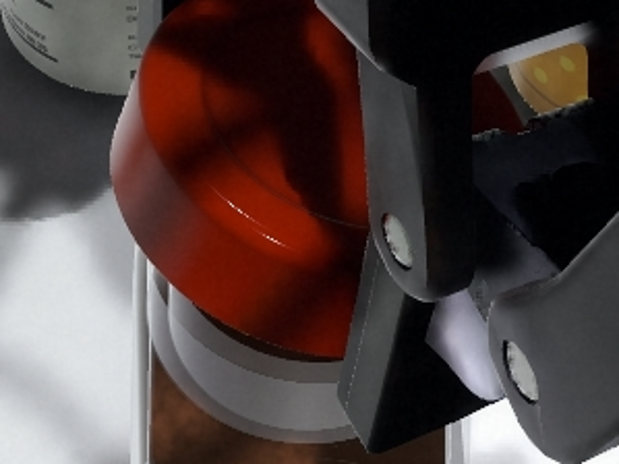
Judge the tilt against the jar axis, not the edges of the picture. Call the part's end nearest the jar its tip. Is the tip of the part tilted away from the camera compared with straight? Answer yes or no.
no

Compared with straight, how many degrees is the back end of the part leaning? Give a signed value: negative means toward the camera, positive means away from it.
+9°

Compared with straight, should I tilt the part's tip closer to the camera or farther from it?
Farther from the camera.

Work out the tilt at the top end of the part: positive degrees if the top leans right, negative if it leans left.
+13°

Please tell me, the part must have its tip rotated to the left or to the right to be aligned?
To the right.

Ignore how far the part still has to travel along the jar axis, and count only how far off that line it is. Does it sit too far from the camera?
No.

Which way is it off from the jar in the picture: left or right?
Left

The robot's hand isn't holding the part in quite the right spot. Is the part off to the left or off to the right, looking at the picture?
It's off to the left.

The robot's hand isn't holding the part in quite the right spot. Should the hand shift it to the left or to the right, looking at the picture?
It should shift it to the right.
